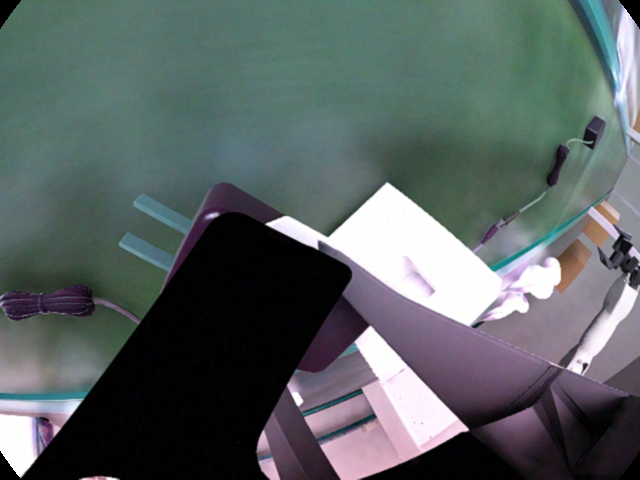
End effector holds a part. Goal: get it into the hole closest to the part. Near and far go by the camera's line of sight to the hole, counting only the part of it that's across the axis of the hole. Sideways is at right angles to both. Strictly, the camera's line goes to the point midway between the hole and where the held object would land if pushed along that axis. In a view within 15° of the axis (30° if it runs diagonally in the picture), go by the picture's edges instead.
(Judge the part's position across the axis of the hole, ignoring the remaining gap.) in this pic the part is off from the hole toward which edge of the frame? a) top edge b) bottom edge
b
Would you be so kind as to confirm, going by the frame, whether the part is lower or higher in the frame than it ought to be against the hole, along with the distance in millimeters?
Lower, 17.4 mm
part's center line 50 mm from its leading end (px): (212, 262)
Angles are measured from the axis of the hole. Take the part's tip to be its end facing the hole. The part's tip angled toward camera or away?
toward
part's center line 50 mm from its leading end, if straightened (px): (236, 272)
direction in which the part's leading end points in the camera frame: [0.76, 0.44, 0.47]
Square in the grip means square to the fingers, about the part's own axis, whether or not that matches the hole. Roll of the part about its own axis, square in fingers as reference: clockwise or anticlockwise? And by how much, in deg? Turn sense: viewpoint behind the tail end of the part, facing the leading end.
anticlockwise, 1 deg
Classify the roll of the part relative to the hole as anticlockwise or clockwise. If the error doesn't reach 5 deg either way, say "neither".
neither
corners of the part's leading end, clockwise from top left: (361, 263), (392, 306), (323, 375), (307, 327)
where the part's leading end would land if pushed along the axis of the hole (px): (378, 332)
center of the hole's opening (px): (390, 297)
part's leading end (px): (343, 318)
